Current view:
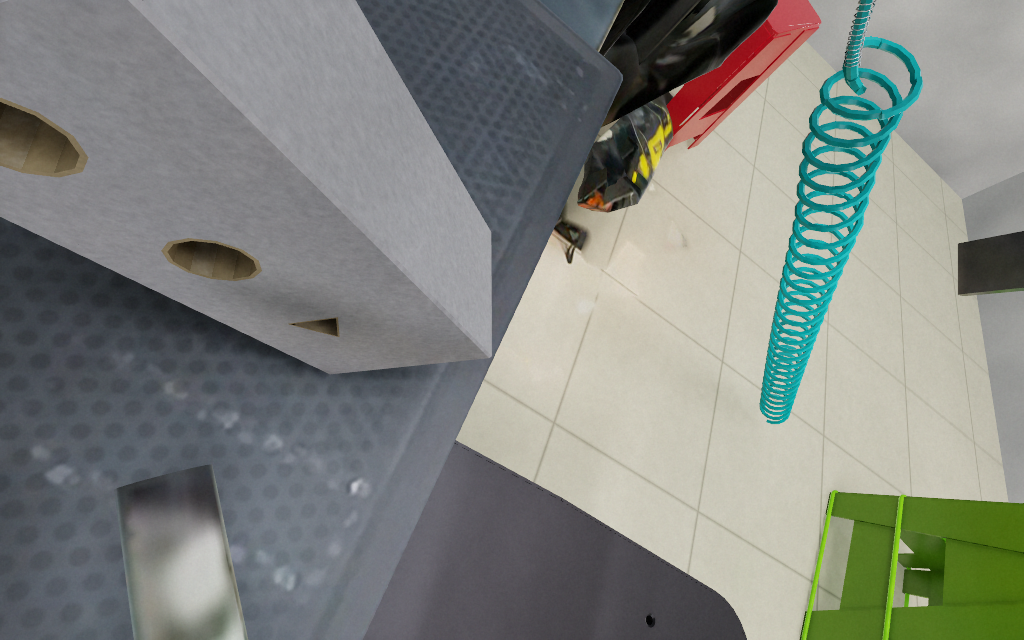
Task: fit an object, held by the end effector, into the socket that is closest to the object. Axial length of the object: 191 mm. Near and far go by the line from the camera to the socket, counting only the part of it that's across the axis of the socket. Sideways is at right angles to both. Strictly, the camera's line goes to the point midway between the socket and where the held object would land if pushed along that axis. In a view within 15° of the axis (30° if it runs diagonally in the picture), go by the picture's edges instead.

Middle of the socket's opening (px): (213, 261)
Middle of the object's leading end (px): (165, 475)
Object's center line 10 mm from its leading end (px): (177, 553)
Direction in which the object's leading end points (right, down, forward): [-0.26, -0.95, 0.17]
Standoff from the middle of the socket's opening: 32 mm
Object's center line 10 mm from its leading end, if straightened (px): (147, 558)
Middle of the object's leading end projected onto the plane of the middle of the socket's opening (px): (211, 260)

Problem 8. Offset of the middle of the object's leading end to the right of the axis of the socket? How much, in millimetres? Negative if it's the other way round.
0

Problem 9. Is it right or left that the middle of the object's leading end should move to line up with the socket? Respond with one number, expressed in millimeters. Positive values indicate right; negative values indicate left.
0

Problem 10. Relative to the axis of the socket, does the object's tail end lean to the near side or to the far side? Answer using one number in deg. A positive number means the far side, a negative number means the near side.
3

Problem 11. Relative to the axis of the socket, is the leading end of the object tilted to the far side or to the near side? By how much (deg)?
3° to the near side

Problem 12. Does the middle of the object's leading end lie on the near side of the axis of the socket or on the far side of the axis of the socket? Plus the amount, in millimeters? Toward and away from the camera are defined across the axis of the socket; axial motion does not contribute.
0 mm

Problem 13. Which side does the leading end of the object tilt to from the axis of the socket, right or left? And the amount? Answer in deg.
18° left
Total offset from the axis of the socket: 0 mm
